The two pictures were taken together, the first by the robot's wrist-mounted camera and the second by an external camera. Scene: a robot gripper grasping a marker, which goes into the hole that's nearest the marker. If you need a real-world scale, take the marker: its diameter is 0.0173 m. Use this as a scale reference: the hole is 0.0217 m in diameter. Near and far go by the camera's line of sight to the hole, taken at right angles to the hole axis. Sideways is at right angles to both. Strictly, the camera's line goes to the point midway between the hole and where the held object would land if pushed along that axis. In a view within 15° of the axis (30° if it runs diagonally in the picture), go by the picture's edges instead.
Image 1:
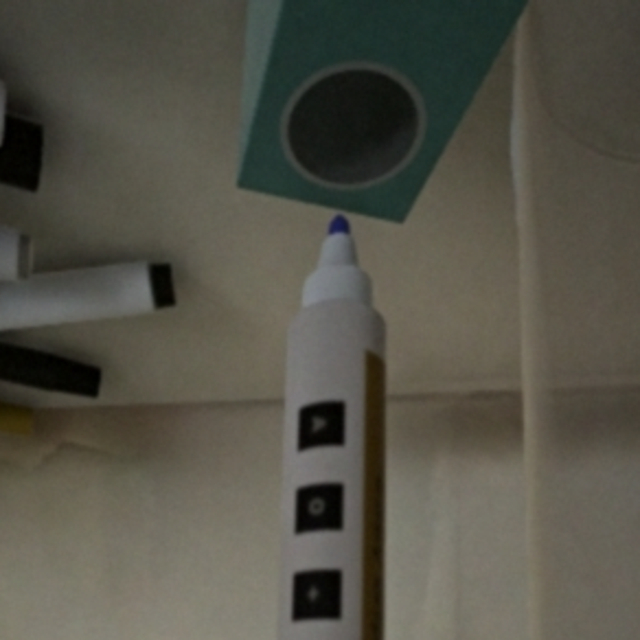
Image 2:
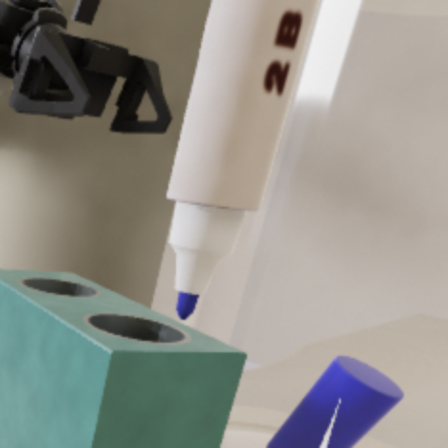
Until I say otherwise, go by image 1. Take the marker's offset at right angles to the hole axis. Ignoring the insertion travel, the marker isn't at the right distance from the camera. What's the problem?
It's too far from the camera.
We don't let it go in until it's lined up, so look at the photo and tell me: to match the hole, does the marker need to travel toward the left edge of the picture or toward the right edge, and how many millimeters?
Toward the right edge, 1.7 mm
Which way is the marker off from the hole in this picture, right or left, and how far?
Left, 1.7 mm
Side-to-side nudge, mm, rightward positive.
1.7 mm
